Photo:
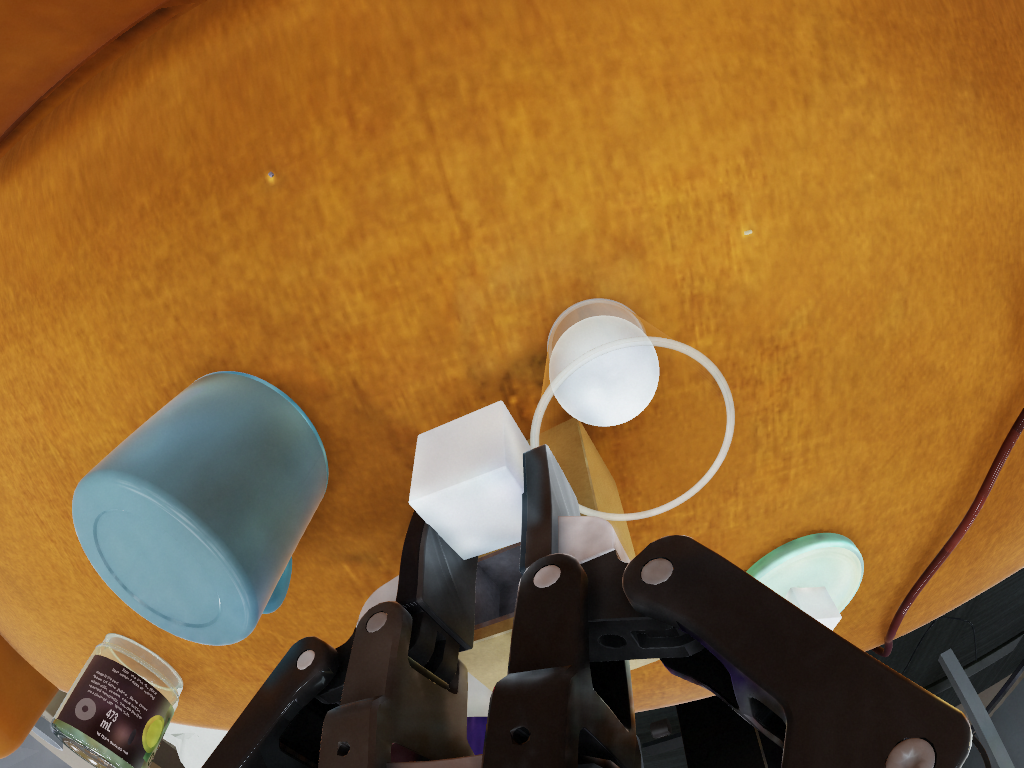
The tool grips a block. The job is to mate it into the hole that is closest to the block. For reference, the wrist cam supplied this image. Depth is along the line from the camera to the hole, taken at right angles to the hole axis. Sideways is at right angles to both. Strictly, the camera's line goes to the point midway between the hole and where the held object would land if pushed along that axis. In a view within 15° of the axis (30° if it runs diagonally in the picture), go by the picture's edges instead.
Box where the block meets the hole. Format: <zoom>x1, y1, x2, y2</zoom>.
<zoom>370, 360, 670, 660</zoom>
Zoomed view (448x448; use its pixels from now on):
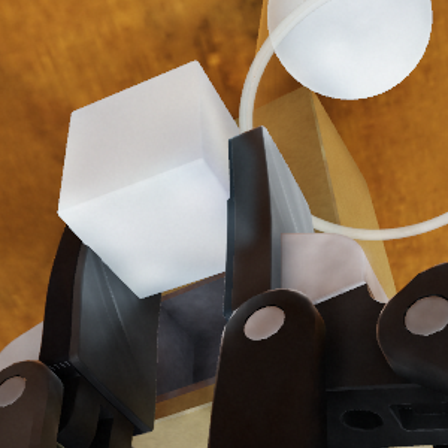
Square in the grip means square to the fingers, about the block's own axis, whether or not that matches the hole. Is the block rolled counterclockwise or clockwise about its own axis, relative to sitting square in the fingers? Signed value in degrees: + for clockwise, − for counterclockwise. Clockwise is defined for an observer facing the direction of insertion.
-1
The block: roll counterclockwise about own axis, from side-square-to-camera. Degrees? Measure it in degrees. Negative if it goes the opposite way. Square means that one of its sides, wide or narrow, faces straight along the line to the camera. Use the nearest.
-24
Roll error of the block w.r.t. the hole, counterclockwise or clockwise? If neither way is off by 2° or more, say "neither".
neither
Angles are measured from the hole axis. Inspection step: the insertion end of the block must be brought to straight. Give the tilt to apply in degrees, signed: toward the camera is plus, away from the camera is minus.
10°
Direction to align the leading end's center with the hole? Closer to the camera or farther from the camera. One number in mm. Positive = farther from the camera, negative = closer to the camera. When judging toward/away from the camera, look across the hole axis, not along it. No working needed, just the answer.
+5
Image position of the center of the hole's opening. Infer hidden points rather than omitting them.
[211, 326]
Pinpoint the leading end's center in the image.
[198, 226]
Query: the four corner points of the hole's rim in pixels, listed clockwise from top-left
[158, 303], [267, 258], [275, 354], [151, 397]
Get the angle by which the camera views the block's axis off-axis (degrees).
47°
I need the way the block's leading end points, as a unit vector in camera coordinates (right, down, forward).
[0.43, 0.74, 0.52]
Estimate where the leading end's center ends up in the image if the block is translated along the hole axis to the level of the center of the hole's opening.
[262, 308]
